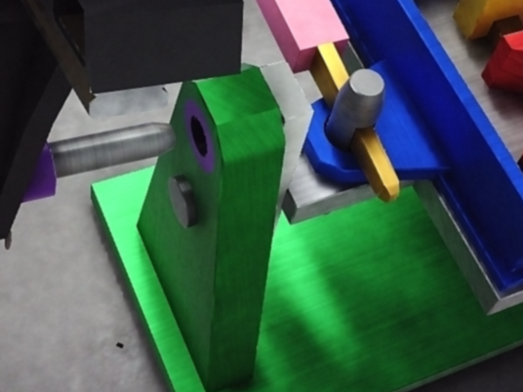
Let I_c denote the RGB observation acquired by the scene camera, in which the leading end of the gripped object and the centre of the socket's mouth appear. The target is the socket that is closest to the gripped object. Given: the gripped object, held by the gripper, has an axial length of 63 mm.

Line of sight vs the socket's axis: 74 degrees
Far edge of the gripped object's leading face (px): x=167, y=136
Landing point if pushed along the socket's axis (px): x=199, y=127
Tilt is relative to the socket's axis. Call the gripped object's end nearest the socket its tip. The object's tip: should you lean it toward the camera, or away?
toward
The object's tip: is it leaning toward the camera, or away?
away
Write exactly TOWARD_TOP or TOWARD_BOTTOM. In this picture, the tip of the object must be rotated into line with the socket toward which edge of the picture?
TOWARD_TOP
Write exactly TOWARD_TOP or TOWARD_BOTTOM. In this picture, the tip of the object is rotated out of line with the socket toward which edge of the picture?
TOWARD_BOTTOM
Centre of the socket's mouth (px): x=199, y=136
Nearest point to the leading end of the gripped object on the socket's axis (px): x=171, y=144
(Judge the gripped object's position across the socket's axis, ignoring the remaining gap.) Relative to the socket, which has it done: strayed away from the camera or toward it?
toward
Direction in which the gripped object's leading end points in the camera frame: [0.89, -0.23, 0.39]
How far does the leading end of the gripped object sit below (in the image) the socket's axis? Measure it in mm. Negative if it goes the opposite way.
-2.0
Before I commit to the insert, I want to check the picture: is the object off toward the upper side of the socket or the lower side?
It's off toward the upper side in the picture.
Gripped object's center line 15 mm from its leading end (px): x=108, y=148
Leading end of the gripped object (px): x=171, y=135
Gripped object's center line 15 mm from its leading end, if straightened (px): x=109, y=154
